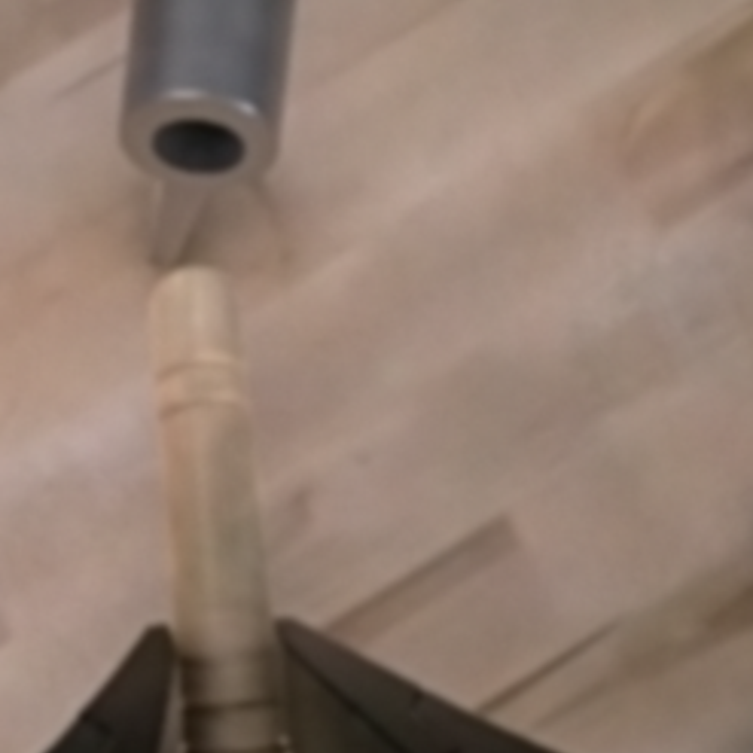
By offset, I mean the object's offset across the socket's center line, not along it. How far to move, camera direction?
2.0 mm toward the camera.
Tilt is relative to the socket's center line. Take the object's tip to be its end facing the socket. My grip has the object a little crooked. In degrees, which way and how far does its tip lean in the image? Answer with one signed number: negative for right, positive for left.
10°
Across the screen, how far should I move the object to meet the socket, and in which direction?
1.8 mm to the left
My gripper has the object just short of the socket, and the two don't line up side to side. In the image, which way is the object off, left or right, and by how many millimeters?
Right, 1.8 mm
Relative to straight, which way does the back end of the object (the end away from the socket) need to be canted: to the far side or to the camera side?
Far side
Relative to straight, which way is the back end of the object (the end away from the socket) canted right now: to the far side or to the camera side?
Camera side
